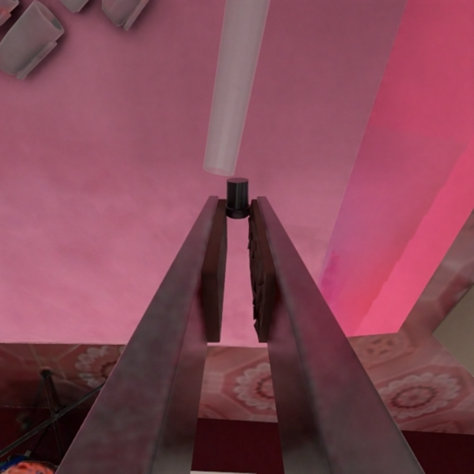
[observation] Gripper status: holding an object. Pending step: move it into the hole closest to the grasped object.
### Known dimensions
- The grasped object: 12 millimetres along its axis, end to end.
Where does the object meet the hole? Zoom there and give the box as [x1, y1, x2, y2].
[180, 140, 300, 260]
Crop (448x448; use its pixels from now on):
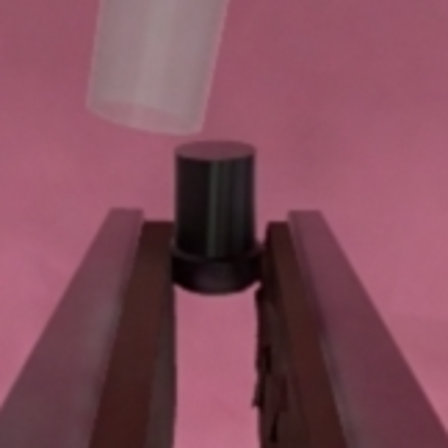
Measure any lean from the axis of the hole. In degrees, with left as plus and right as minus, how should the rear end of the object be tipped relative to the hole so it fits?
+13°
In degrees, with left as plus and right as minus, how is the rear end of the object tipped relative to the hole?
-13°
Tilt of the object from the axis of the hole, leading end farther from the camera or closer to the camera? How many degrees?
0°
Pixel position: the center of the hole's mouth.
(144, 116)
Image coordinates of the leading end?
(214, 149)
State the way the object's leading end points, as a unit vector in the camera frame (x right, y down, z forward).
[-0.01, -0.88, -0.48]
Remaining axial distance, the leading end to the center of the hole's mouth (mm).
1 mm
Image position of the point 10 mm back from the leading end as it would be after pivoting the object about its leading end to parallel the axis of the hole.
(190, 258)
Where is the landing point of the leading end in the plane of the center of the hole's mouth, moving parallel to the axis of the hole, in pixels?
(218, 132)
